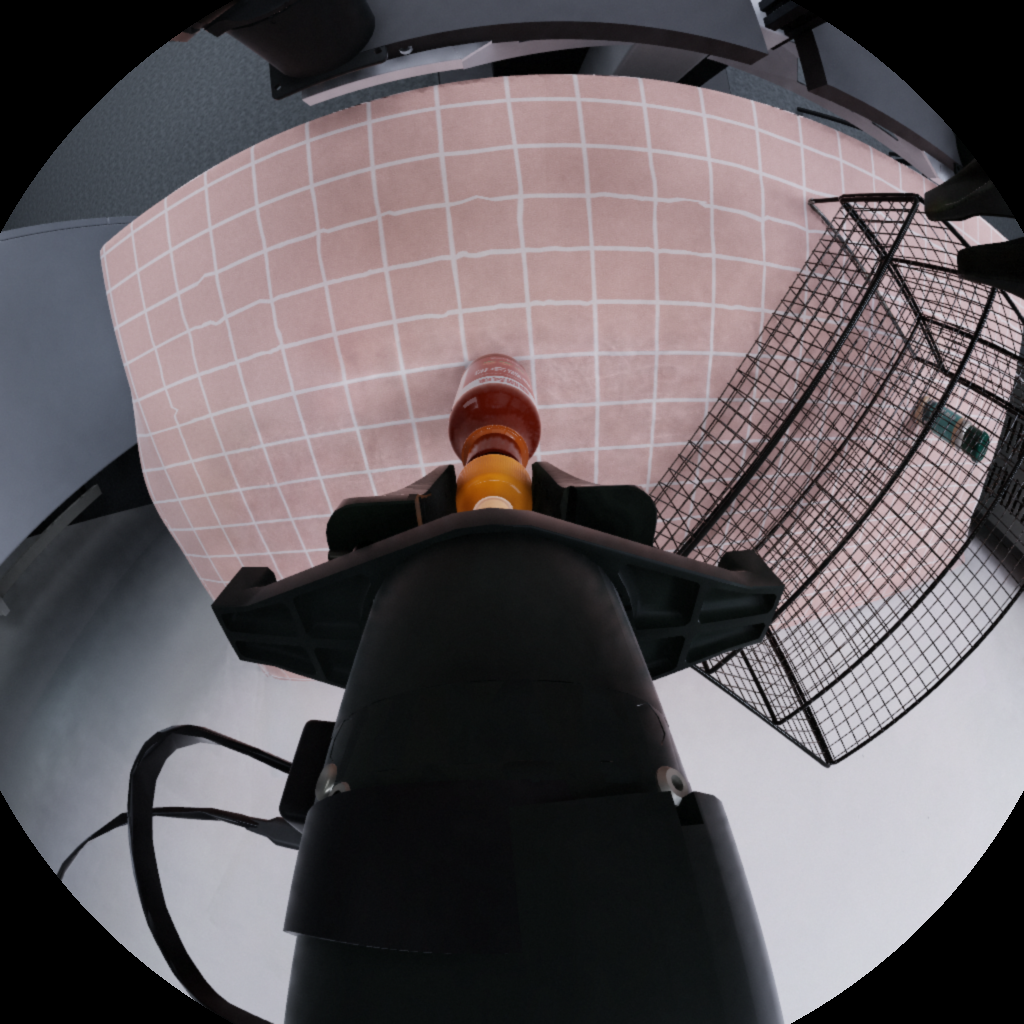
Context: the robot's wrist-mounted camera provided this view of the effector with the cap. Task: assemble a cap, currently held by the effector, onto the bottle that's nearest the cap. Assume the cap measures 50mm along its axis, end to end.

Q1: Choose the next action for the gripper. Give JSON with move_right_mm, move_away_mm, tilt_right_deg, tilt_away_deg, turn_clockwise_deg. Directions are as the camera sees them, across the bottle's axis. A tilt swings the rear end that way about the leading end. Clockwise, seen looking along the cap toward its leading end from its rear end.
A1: {"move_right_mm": -0.2, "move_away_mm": -4.5, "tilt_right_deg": -1, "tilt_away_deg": 4, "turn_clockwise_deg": 0}

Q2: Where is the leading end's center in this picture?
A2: (494, 489)

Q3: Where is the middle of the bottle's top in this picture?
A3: (493, 474)

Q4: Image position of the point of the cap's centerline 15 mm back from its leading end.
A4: (494, 505)

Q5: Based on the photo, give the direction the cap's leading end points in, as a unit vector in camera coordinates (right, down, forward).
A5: [-0.05, -0.49, 0.87]

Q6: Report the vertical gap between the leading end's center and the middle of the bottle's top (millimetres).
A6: 4.5 mm

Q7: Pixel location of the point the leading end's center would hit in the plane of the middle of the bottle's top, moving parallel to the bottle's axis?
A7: (494, 483)

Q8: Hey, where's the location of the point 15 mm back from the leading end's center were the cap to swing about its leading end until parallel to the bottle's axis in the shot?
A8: (493, 508)
